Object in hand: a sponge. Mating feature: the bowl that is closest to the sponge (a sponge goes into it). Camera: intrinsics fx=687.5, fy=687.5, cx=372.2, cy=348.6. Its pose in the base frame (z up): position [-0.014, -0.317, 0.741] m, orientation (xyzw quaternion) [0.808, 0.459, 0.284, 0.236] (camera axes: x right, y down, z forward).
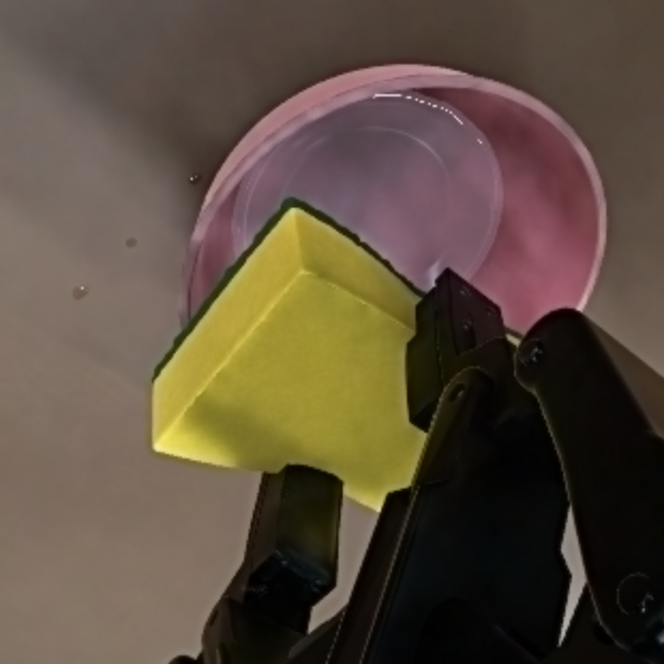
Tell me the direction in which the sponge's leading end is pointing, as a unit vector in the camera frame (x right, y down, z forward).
[-0.21, -0.69, 0.69]

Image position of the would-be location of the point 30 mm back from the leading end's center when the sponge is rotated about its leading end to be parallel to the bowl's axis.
(383, 422)

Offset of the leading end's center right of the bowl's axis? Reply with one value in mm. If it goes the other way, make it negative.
-19.6

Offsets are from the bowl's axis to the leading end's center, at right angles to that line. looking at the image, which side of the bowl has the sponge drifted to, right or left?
left

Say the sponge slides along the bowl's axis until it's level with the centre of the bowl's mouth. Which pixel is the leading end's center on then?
(350, 329)

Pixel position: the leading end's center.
(358, 351)

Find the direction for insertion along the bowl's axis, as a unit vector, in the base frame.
[0.00, 0.00, -1.00]

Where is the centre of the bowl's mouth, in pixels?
(404, 297)

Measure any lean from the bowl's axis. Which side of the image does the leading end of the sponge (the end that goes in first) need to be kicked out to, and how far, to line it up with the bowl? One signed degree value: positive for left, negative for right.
2.9°

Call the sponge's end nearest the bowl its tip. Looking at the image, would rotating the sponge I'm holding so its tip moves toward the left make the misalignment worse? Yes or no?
No

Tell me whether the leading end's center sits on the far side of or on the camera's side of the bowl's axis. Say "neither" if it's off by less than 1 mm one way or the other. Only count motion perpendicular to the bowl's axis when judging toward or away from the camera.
far side

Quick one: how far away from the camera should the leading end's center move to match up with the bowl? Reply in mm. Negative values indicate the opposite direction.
-3.6

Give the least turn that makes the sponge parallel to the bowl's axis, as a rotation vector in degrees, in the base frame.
[-3, -2, 0]

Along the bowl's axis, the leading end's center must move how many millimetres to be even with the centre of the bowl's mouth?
11.0 mm

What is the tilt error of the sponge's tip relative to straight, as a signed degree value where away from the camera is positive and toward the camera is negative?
-2.7°

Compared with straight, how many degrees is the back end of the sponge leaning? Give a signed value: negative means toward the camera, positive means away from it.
+2.7°

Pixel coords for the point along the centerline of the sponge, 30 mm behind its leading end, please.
(379, 427)

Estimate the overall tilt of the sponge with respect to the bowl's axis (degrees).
4.0 degrees
